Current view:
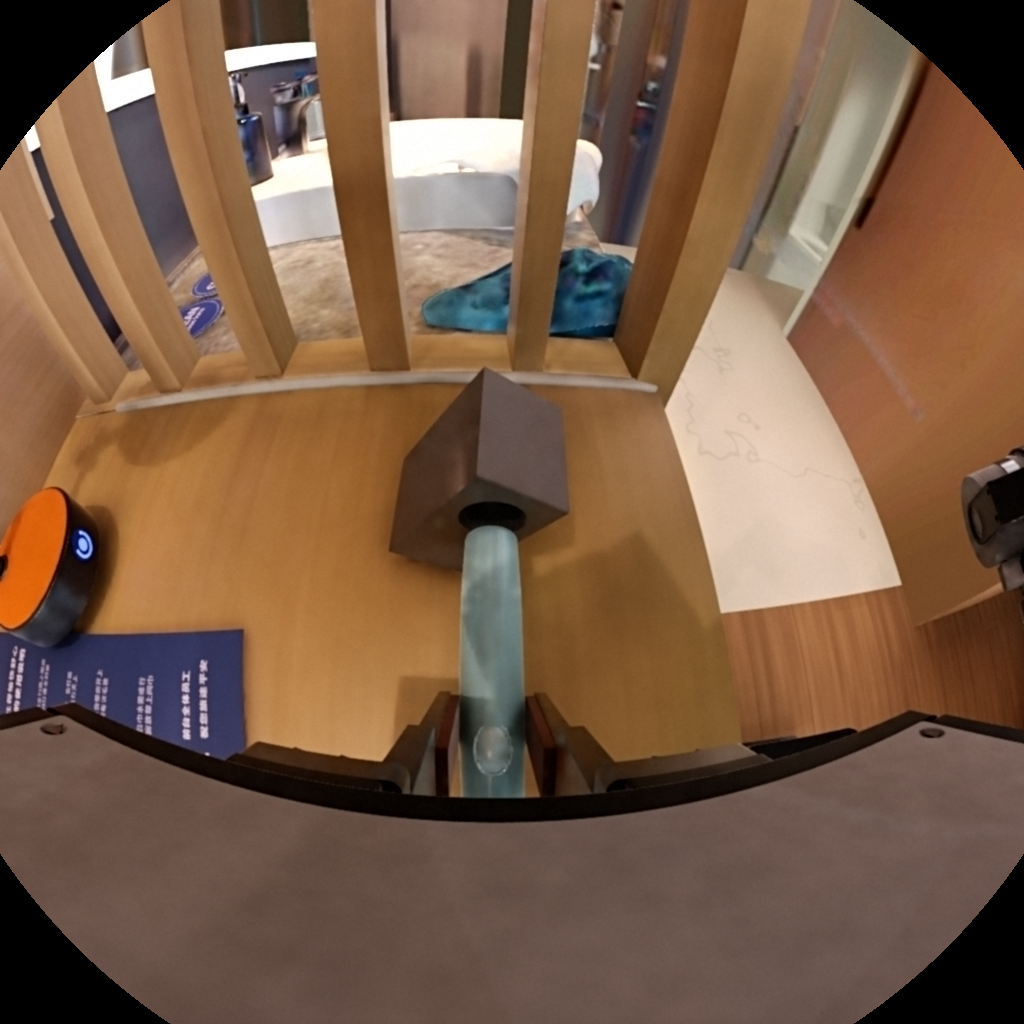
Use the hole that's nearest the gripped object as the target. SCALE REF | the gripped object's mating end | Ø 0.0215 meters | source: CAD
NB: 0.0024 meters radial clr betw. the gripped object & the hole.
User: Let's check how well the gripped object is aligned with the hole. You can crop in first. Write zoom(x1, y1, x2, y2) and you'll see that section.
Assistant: zoom(310, 440, 610, 740)
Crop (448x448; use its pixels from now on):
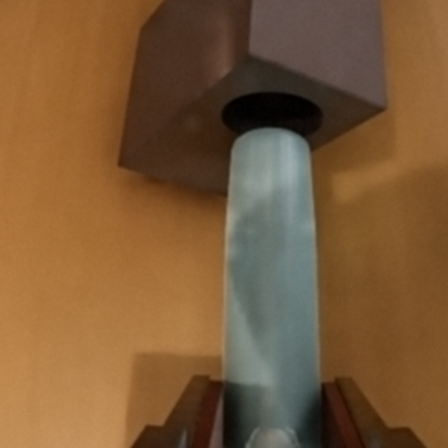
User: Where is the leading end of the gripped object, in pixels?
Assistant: [270, 141]
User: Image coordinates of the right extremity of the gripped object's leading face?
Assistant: [307, 141]
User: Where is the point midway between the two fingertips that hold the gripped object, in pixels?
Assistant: [272, 412]
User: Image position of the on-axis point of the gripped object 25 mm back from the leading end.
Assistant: [270, 234]
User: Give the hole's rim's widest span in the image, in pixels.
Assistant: 103
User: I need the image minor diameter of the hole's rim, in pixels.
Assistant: 49
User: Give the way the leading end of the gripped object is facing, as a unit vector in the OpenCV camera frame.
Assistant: [-0.02, -0.87, 0.49]
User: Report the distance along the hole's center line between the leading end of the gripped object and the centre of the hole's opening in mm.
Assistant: 5 mm
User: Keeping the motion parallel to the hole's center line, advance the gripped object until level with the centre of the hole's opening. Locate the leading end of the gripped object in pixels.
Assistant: [271, 124]
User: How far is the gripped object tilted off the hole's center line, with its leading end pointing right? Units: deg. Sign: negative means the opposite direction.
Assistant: -2
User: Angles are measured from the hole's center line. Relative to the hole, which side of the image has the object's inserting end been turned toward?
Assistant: Left
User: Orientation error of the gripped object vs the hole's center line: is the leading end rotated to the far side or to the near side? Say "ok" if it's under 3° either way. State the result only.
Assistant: ok
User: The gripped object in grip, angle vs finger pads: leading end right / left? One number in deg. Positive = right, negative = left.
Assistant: -1
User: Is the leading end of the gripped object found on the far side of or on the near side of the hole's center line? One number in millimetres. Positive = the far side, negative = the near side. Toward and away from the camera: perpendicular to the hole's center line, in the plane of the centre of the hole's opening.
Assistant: +3
